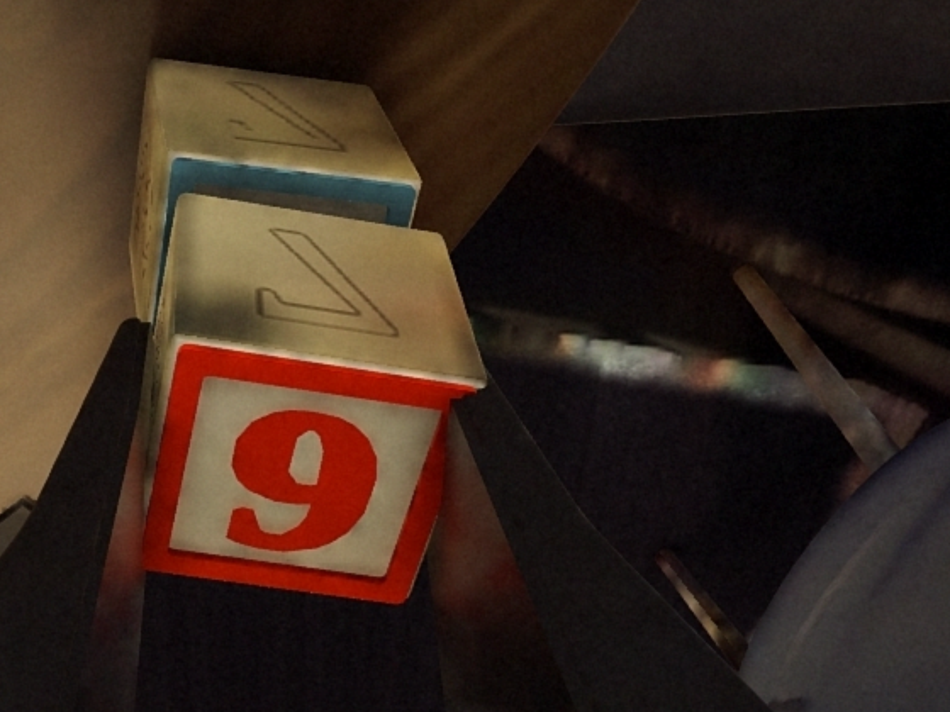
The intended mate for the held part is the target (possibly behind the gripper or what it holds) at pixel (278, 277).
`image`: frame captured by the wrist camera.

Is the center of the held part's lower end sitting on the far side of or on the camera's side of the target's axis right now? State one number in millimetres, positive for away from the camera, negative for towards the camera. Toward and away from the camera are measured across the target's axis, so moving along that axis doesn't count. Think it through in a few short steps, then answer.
Leading end at (285, 320), target at (278, 277)
Gap along the axis ≈ 5.5 mm
Pushed straight on, it lands at (280, 294)
Its miss has a component of 17.8 px away from the camera
Scale that way ≈ 7.05 px/mm
Offset = 17.8 / 7.05 = 2.5 mm
Final answer: +2.5
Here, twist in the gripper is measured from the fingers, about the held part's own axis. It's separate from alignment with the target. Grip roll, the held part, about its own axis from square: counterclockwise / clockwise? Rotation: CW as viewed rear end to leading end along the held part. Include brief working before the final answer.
Across its leading end, its midline runs from (158, 302) to (410, 339)
Square in the fingers, that would run from (157, 320) to (414, 321)
So it's rolled about 10° clockwise
Final answer: Clockwise
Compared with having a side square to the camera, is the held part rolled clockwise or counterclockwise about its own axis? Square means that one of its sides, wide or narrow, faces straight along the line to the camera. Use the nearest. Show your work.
Across its leading end, its midline runs from (158, 302) to (410, 339)
Square to the camera, that would run from (158, 327) to (414, 313)
So it's rolled about 14° clockwise
Final answer: Clockwise
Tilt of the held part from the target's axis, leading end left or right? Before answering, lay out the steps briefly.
Leading end at (285, 320)
20 mm back along its center line: (291, 432)
If it were straight, that would be at (309, 431)
The difference has a component of 17.0 px left
At about 9.79 px/mm, that's 17.0 / 9.79 = 1.7 mm
Its rear end leans asin(1.7 / 20) = 5° that way, so its leading end points right
Final answer: Right
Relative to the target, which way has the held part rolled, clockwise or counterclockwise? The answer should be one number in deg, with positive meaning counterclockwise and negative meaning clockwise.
-1
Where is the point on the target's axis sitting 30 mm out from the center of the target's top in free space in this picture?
(313, 440)
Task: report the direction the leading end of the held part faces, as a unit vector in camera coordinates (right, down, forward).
[0.02, -0.57, 0.82]
